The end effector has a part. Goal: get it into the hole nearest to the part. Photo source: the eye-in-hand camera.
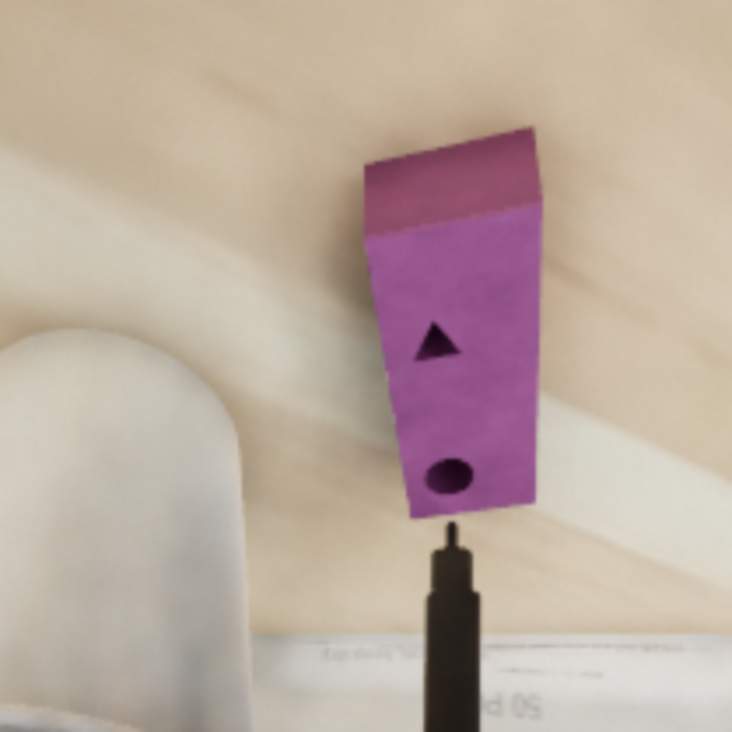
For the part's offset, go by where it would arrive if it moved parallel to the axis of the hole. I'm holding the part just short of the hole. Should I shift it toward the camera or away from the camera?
I should shift it toward the camera.

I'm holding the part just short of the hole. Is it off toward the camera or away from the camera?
It's off away from the camera.

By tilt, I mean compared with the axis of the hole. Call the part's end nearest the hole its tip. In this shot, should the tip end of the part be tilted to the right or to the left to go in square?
It should be tilted to the left.

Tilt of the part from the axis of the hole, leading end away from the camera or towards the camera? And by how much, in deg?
Towards, 17°

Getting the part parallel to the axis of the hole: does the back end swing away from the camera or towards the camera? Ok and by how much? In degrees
Towards, 17°

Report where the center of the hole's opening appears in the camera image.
(449, 477)

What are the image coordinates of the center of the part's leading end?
(451, 522)

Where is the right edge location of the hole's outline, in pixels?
(474, 474)

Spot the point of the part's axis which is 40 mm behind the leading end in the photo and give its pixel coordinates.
(450, 715)

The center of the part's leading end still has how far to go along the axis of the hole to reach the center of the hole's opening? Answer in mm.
3 mm

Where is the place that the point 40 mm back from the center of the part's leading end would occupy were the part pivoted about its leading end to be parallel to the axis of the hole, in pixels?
(459, 692)

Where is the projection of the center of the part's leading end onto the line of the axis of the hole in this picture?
(449, 488)

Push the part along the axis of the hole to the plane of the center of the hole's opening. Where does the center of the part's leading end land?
(451, 511)

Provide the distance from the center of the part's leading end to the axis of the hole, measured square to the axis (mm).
9 mm
